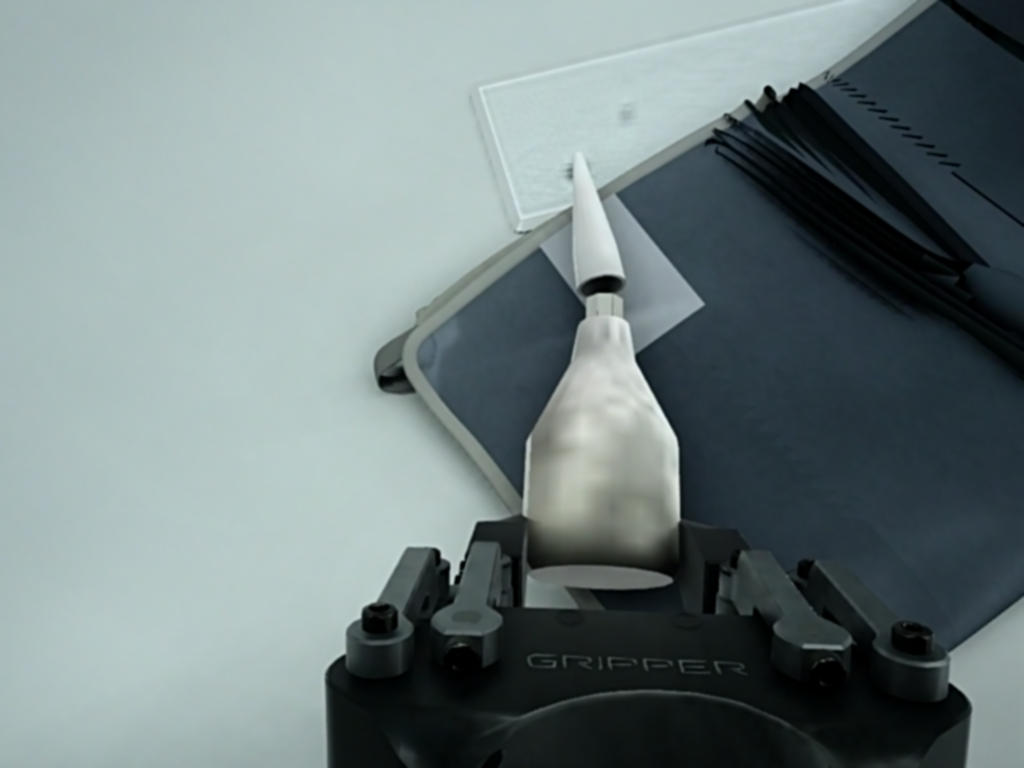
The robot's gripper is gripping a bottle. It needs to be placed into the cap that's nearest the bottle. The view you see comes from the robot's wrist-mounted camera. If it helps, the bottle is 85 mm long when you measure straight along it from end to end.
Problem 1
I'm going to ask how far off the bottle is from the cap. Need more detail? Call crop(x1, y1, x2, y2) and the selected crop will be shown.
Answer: crop(520, 210, 730, 420)
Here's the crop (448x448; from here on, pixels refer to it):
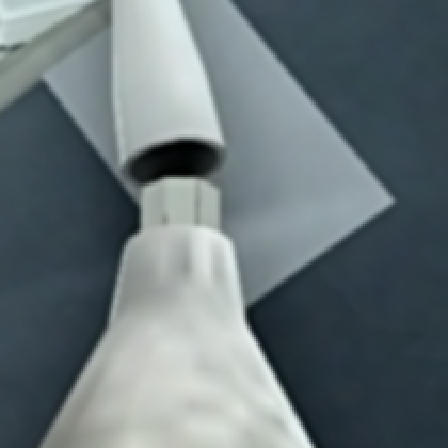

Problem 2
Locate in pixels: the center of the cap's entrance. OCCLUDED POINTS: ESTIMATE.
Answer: (173, 164)

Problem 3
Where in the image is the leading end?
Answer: (179, 196)

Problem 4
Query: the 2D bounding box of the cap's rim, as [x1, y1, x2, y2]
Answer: [128, 140, 218, 186]

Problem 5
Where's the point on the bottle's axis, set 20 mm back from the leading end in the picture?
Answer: (177, 320)

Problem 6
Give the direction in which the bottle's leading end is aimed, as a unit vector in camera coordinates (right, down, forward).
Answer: [0.06, -0.92, 0.38]

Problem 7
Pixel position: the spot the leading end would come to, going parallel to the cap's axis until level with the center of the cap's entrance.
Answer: (174, 166)

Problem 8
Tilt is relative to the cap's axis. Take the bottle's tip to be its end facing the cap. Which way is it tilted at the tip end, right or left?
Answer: right

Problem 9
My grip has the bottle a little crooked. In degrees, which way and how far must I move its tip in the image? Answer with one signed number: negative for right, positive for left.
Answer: 10°

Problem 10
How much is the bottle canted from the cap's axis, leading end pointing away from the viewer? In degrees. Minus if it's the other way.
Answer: +2

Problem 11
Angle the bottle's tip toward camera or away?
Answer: toward

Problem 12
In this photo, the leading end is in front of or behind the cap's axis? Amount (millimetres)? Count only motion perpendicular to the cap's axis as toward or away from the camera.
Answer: 0.7 mm behind
